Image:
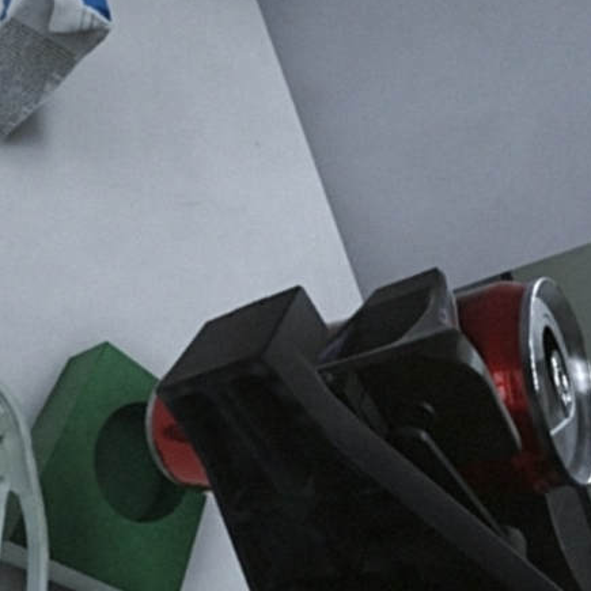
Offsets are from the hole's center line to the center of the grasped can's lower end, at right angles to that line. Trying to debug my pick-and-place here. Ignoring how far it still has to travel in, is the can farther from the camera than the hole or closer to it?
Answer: Closer
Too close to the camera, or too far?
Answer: Too close.
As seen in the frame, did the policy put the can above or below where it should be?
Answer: Above
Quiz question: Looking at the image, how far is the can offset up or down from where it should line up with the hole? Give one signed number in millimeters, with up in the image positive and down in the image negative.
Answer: +10.3 mm
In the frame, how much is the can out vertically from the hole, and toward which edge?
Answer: 10.3 mm, toward the top edge
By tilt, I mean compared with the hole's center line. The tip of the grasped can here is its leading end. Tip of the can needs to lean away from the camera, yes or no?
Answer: No
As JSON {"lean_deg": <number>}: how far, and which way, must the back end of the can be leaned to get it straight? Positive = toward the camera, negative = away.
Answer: {"lean_deg": -4}
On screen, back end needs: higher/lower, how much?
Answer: Higher, 6°
